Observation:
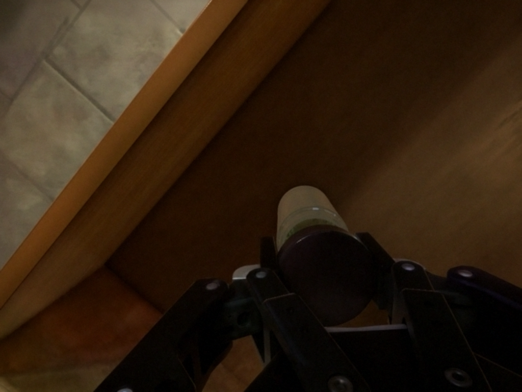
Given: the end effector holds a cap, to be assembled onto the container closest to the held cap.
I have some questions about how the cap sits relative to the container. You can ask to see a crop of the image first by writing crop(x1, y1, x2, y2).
crop(240, 180, 400, 340)
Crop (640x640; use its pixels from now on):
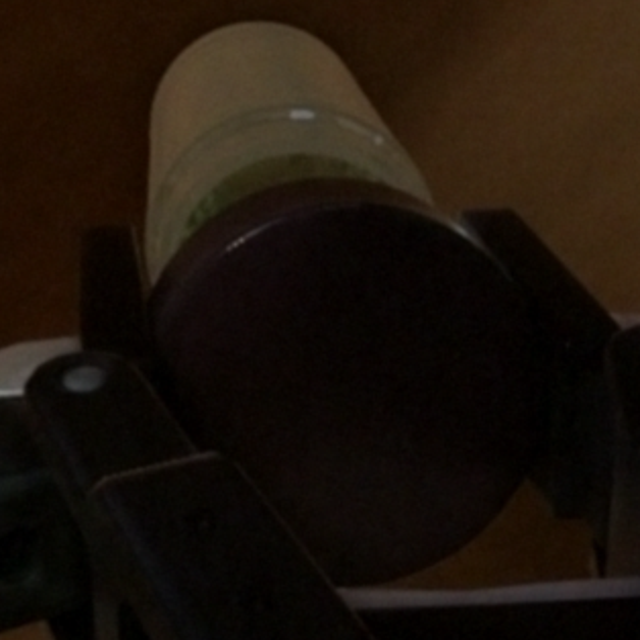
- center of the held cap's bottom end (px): x=323, y=360
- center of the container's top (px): x=300, y=277
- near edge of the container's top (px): x=262, y=141
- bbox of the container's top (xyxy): [155, 136, 447, 412]
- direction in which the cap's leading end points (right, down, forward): [-0.02, -0.15, 0.99]
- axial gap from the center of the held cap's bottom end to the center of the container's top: 22.3 mm
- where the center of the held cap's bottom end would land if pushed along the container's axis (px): x=304, y=291

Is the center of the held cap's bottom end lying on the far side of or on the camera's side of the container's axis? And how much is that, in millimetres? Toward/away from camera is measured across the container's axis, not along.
far side, 2.0 mm

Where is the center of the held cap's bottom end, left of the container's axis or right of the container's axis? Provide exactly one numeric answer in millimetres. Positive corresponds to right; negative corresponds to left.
0.2

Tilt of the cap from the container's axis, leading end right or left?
left
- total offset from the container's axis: 2.0 mm
